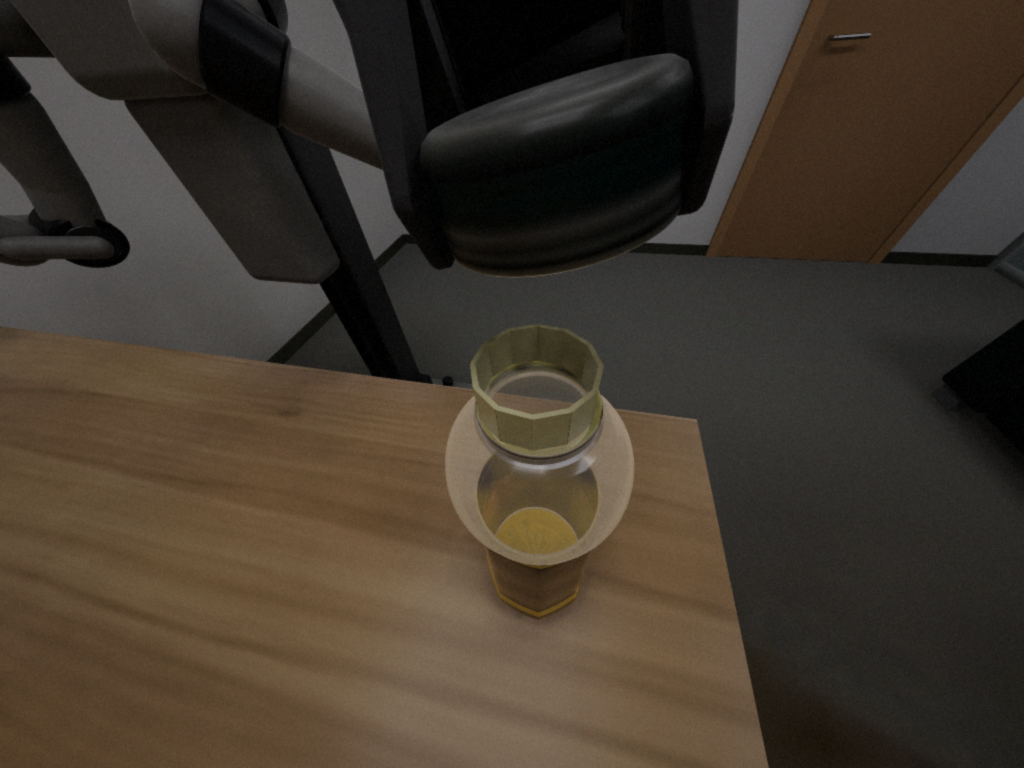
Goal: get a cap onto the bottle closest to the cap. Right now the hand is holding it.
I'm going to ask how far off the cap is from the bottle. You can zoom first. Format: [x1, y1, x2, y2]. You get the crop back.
[230, 10, 830, 610]
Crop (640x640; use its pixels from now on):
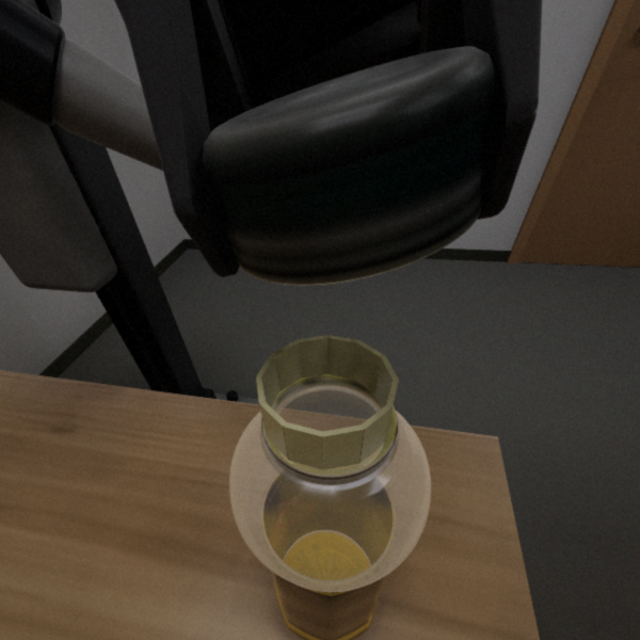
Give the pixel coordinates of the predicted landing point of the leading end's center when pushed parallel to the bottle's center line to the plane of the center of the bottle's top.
(341,370)
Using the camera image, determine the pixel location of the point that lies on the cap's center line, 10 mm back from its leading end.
(340,157)
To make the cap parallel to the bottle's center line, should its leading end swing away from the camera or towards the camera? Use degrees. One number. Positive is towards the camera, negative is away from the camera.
-0.7
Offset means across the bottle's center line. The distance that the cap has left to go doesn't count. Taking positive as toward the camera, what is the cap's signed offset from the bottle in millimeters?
-3.0 mm
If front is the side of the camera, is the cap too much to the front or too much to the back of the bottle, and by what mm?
Too much to the back, 3.0 mm.
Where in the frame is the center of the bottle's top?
(325,378)
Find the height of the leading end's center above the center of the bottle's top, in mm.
35.4
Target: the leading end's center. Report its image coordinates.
(349,224)
